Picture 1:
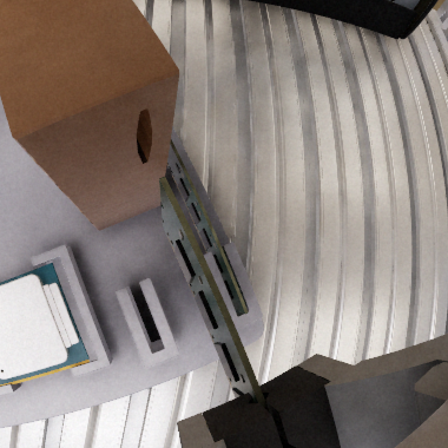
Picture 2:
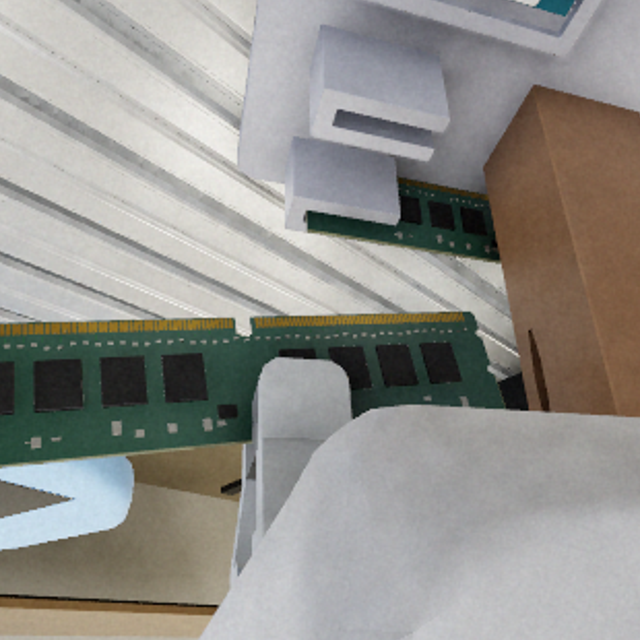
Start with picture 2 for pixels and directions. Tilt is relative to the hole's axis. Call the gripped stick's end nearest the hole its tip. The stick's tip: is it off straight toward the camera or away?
Away, by 5°.
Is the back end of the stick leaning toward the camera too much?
Yes
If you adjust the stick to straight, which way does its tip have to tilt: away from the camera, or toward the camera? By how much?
Toward the camera, 5 degrees
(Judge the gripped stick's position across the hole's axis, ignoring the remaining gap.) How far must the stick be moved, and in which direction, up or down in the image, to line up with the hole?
3.2 mm down
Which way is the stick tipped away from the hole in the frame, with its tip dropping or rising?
rising
